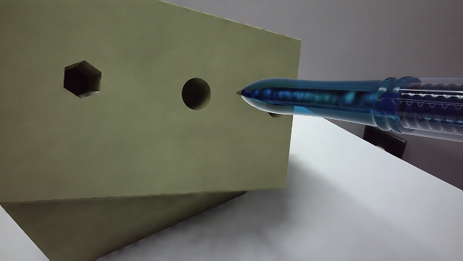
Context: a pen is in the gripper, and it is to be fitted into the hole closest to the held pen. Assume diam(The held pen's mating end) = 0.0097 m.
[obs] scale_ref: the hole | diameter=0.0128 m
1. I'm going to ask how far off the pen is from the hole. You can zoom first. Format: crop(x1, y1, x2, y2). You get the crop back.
crop(170, 10, 330, 170)
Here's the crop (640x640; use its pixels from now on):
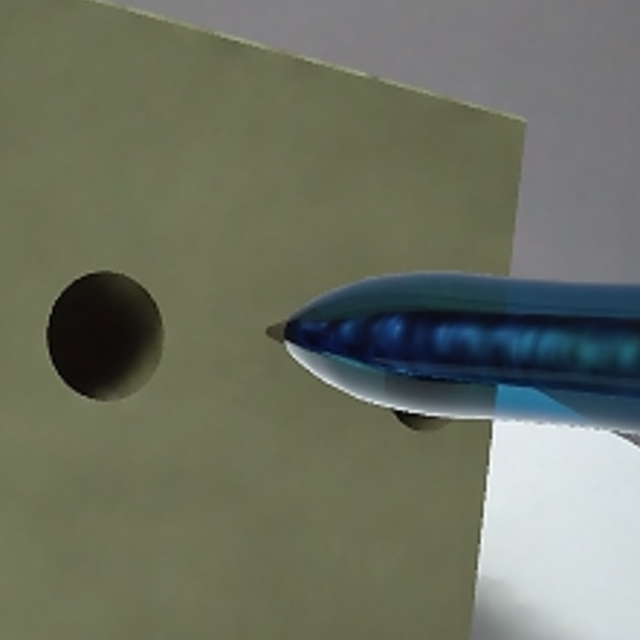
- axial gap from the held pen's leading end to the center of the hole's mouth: 27 mm
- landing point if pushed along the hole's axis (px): (121, 331)
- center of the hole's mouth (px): (107, 336)

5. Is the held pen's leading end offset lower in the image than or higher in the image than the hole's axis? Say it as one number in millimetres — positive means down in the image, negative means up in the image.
0
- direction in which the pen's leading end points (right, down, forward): [-0.54, -0.14, 0.83]

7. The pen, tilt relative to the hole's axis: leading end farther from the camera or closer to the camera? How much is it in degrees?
closer, 2°

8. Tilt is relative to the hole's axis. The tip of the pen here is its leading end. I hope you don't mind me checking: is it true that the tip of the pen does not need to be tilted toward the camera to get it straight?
Yes
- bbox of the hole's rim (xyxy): [47, 271, 164, 401]

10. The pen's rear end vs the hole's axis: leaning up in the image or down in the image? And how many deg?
down, 3°

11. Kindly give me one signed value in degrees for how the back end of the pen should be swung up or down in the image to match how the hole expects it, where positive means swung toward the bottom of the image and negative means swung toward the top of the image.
-3°
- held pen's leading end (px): (266, 331)

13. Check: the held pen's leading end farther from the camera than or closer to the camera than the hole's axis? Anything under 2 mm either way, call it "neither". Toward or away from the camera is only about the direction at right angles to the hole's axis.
neither
